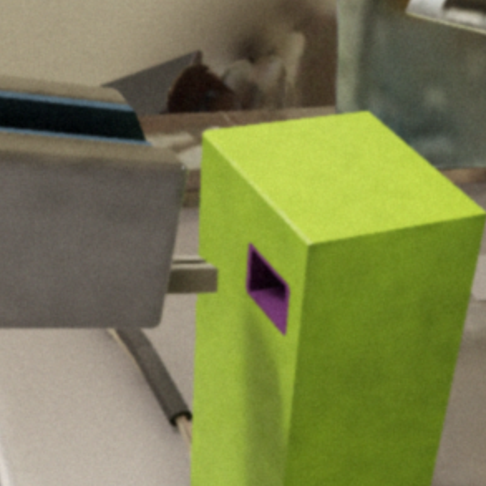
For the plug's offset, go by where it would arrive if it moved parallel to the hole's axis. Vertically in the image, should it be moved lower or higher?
Lower

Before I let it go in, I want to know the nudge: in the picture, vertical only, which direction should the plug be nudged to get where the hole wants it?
Down

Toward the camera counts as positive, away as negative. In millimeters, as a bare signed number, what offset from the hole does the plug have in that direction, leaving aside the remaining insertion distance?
-1.7

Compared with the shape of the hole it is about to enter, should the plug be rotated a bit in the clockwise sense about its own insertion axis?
Yes

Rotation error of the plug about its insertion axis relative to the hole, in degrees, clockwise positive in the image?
-15.7

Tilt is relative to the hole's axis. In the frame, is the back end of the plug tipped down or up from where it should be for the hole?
up
